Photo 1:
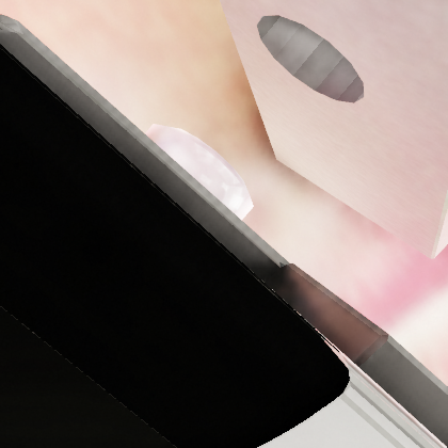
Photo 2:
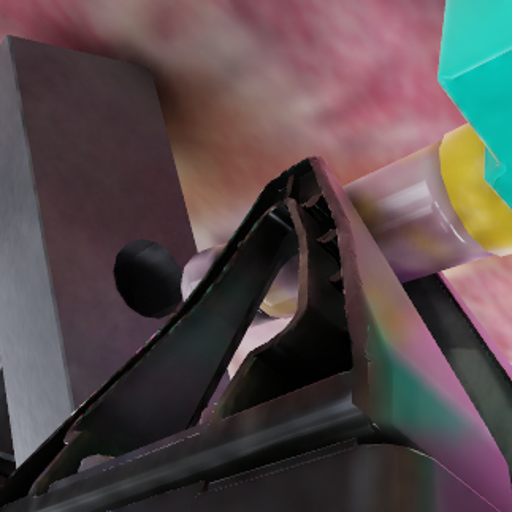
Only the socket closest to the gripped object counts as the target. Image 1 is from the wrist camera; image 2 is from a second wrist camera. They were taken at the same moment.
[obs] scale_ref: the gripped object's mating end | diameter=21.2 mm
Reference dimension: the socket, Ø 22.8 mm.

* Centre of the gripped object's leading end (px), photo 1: (207, 159)
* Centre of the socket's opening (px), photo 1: (309, 60)
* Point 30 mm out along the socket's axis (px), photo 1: (195, 195)
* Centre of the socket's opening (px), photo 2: (150, 278)
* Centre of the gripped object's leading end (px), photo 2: (213, 295)
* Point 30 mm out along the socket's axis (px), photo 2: (220, 237)
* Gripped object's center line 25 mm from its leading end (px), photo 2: (289, 265)
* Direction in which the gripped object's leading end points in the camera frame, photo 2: [-0.66, 0.35, 0.66]
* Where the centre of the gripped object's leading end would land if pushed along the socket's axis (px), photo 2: (151, 325)
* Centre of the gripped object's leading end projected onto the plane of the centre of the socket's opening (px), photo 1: (317, 27)

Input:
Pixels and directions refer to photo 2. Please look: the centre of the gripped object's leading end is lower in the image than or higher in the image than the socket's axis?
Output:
Lower

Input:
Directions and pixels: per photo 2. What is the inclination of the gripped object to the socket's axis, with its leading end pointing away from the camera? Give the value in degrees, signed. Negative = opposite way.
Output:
+2.1

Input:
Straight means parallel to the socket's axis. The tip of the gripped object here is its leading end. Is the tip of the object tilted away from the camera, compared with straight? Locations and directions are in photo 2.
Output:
Yes

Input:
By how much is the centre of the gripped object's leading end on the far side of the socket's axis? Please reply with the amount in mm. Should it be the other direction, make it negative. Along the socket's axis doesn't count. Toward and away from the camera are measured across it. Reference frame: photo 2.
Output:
-6.9

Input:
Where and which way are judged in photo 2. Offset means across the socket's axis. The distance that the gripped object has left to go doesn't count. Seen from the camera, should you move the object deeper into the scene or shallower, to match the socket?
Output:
Deeper

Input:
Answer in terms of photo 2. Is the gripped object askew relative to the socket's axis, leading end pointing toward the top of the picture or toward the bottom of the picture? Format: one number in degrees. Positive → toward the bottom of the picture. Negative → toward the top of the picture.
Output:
-3.0

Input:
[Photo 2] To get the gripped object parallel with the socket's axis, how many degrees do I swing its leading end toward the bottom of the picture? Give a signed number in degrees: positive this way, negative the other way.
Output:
+3.0
